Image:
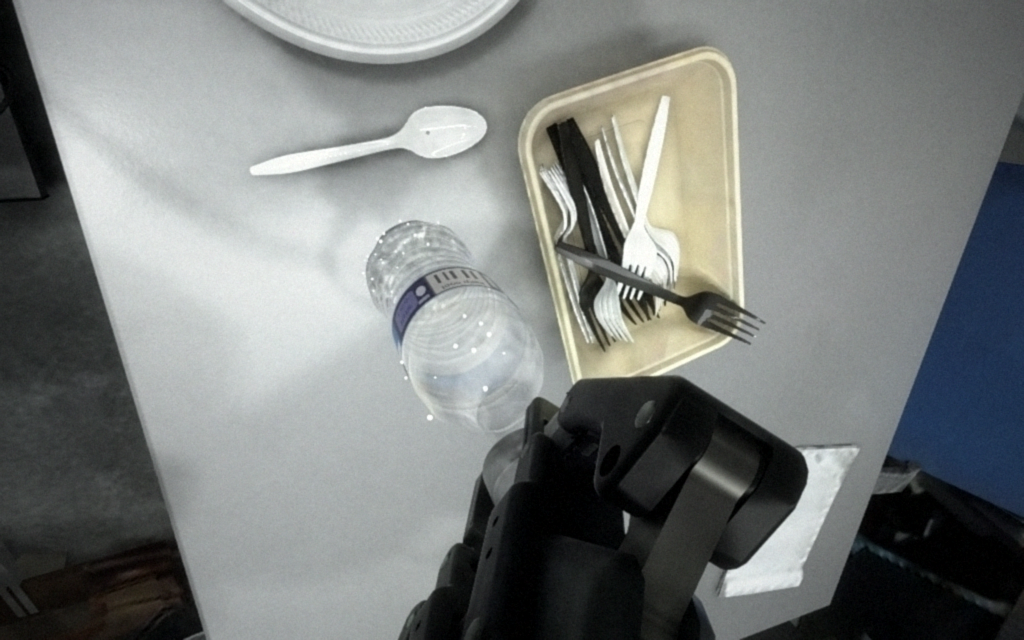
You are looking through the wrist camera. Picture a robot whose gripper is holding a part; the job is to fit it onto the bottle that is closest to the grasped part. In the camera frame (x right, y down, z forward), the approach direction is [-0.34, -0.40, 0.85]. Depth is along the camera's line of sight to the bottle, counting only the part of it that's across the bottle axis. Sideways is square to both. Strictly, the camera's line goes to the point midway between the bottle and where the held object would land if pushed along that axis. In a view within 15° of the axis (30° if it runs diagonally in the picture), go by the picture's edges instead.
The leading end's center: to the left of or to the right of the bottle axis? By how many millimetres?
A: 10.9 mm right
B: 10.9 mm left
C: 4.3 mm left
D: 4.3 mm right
C

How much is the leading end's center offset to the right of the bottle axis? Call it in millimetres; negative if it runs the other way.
-4.3

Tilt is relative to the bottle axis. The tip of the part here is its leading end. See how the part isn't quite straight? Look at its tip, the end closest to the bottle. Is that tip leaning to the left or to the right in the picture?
Right

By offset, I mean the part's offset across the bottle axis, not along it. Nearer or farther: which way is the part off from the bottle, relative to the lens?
Nearer

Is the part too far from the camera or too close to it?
Too close to the camera, by 3.8 mm.

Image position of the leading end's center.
(522, 460)

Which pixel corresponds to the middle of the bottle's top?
(514, 423)

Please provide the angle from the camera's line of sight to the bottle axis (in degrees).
40°

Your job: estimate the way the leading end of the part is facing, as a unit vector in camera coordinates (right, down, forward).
[-0.33, -0.46, 0.82]
